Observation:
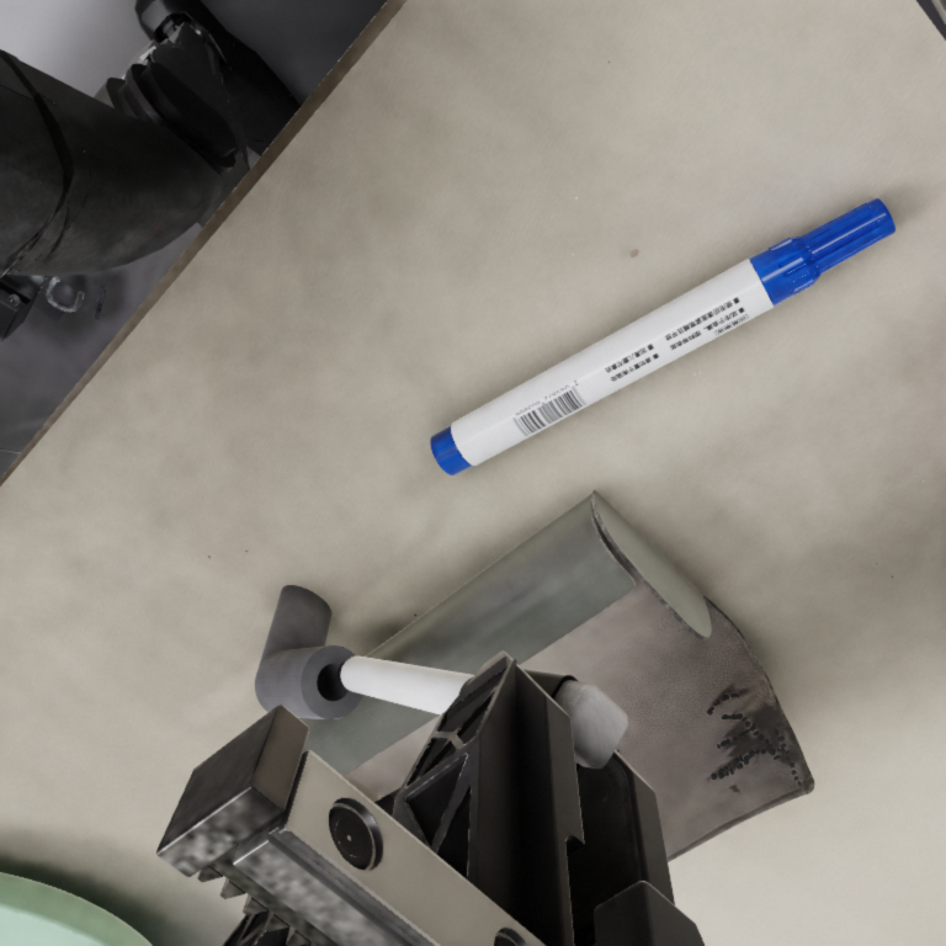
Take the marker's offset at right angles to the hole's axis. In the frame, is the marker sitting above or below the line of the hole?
Above
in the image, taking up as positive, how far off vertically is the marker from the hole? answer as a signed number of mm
+2.4 mm
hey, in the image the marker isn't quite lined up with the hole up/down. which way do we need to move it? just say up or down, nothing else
down
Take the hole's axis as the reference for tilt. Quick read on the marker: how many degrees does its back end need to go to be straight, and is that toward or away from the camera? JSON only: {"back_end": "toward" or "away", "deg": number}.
{"back_end": "away", "deg": 6}
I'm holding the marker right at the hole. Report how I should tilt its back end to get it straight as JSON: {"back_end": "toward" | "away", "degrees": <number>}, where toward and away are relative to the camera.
{"back_end": "away", "degrees": 6}
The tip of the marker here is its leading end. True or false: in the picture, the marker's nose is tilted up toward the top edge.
True
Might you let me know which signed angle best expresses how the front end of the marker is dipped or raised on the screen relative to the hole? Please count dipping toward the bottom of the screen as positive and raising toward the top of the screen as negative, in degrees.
-5°
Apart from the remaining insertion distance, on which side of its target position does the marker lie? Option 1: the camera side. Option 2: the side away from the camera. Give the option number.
2
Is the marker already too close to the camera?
No
